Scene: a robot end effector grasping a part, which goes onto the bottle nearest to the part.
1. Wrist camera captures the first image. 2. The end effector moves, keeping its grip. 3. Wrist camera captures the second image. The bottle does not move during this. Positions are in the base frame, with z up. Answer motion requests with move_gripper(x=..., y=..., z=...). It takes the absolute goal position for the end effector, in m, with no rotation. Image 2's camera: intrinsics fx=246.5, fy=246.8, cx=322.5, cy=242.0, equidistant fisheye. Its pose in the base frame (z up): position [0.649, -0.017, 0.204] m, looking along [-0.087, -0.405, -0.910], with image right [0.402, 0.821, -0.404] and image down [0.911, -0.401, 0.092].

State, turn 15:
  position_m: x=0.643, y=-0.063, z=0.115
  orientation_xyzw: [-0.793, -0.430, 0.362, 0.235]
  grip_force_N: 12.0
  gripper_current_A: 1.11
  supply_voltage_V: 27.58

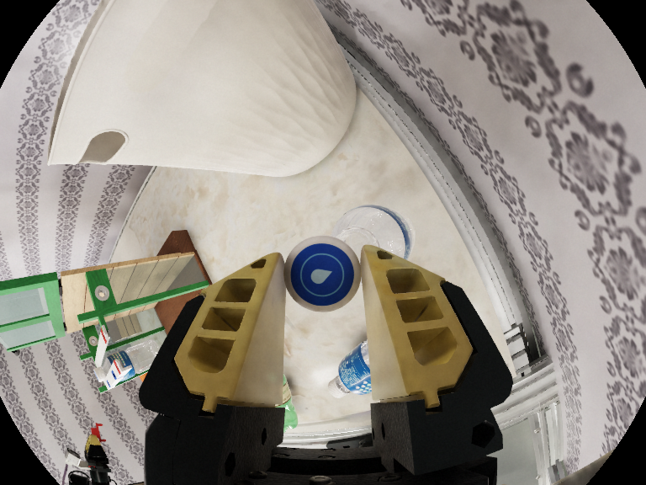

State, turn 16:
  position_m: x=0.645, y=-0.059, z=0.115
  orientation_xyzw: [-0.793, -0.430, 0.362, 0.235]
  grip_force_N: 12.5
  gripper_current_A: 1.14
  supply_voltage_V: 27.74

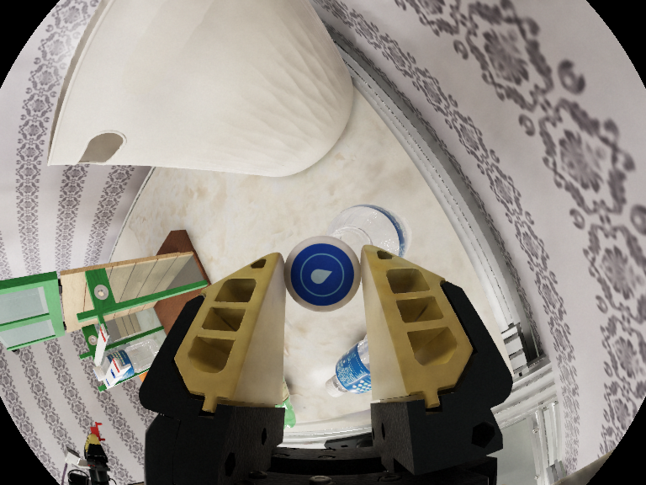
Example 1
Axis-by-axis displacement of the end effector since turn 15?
x=0.002, y=0.004, z=0.000
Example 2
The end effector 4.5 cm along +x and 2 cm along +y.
move_gripper(x=0.690, y=-0.039, z=0.115)
